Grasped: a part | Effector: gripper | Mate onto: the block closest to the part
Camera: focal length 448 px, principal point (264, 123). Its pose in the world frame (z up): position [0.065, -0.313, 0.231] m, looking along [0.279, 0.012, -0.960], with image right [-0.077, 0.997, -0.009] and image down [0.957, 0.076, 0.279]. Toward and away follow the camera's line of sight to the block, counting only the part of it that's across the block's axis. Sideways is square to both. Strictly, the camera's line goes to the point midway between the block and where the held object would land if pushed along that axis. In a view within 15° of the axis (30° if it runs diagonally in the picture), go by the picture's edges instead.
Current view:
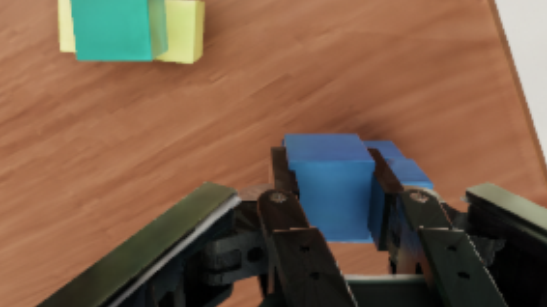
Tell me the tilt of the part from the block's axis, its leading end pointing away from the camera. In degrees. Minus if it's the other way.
-2

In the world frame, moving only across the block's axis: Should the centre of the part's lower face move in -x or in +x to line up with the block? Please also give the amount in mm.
+x, 21 mm

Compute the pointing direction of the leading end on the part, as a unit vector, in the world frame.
[-0.03, -0.04, -1.00]

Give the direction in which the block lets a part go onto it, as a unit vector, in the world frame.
[0.00, 0.00, -1.00]

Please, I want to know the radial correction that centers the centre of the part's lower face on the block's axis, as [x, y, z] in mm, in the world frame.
[20.9, 20.1, 0.0]

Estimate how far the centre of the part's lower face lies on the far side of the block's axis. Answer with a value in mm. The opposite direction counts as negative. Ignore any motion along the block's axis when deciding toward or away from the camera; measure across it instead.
-27

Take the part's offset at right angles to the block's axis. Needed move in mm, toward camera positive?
-27 mm

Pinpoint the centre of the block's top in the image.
(359, 213)

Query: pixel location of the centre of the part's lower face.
(319, 168)

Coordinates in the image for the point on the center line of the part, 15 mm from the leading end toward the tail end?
(324, 184)

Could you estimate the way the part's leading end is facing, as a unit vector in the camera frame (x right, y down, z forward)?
[-0.03, -0.31, 0.95]

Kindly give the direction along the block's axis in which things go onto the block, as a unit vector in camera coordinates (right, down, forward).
[0.01, -0.28, 0.96]

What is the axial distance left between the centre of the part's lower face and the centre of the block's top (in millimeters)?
5 mm

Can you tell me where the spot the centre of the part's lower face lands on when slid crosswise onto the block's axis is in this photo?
(361, 218)

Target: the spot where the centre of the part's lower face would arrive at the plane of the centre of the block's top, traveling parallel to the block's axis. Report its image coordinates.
(317, 164)

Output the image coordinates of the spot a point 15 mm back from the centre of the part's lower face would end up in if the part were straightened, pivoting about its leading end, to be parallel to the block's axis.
(323, 183)
